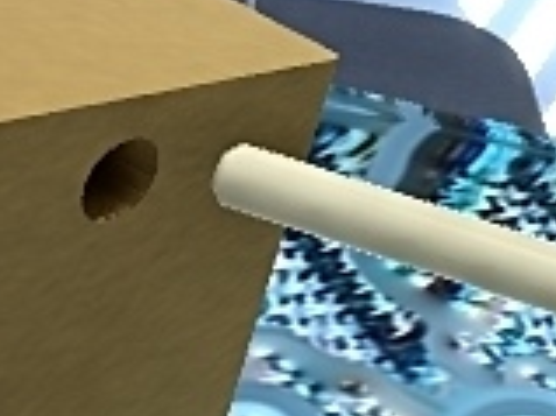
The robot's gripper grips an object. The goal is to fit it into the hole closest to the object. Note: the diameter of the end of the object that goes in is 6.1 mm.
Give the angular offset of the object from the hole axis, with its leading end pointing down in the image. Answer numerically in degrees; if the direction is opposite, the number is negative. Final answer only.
11

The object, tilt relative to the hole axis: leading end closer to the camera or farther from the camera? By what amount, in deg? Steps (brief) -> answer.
If it were straight, the object would be seen about 59° from end-on
It's seen about 70° from end-on
Its back end leans 70 - 59 = 11° farther from the camera, so its leading end points closer to the camera
So: Closer, 11°

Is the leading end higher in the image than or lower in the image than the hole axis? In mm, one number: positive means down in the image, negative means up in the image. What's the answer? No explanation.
-5.0

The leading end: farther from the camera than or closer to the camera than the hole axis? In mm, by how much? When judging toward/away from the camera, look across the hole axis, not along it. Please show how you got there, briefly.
Leading end at (223, 171), hole at (121, 180)
Gap along the axis ≈ 6.5 mm
Pushed straight in, it lands at (166, 139)
Its miss has a component of 13.4 px farther from the camera
Scale that way ≈ 6.77 px/mm
Offset = 13.4 / 6.77 = 2.0 mm
So: Farther, 2.0 mm
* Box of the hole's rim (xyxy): [81, 137, 158, 222]
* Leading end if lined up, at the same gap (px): (179, 212)
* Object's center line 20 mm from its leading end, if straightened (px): (406, 271)
